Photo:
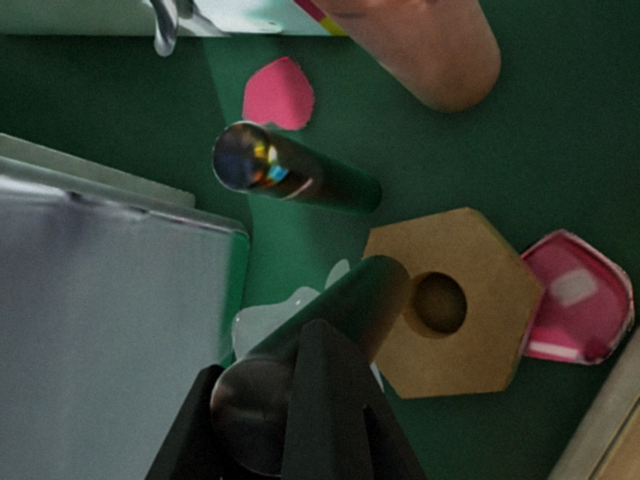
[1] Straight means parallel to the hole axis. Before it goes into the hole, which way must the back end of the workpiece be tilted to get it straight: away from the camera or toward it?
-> The back end must be tilted 8° away from the camera.
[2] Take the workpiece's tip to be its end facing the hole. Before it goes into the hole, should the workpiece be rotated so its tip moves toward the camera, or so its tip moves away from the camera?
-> It should be rotated so its tip moves toward the camera.
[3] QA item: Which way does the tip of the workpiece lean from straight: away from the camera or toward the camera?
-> The tip leans 8° away from the camera.
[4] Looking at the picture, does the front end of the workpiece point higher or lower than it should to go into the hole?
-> higher
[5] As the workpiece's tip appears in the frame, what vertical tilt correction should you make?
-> Tip tilted down
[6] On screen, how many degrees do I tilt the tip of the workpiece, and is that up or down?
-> 12°, down
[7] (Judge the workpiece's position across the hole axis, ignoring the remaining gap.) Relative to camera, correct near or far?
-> Near
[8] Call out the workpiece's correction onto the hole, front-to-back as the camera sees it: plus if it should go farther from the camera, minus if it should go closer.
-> -7.5 mm
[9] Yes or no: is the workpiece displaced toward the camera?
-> No
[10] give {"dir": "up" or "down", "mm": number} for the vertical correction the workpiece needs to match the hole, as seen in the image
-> {"dir": "down", "mm": 9.9}
